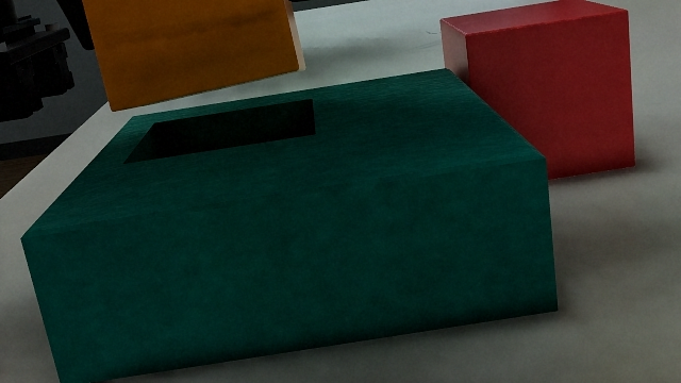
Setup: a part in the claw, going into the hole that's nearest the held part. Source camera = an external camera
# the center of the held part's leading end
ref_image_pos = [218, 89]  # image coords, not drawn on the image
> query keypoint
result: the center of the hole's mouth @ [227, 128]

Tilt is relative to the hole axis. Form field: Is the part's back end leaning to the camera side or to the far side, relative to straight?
The back end leans 9° to the far side.
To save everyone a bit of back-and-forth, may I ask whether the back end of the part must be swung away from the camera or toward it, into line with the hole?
Toward
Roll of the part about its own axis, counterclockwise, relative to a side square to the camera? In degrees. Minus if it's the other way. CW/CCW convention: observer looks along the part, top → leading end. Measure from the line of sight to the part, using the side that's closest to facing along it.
-8
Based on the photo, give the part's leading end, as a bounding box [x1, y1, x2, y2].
[110, 70, 307, 112]
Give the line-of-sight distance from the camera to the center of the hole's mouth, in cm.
20.1 cm
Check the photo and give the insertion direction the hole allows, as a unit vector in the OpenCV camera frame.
[0.15, 0.95, 0.29]
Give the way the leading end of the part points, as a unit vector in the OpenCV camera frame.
[0.22, 0.97, 0.14]
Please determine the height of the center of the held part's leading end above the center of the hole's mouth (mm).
9.3 mm
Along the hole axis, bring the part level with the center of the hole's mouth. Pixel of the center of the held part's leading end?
[225, 128]
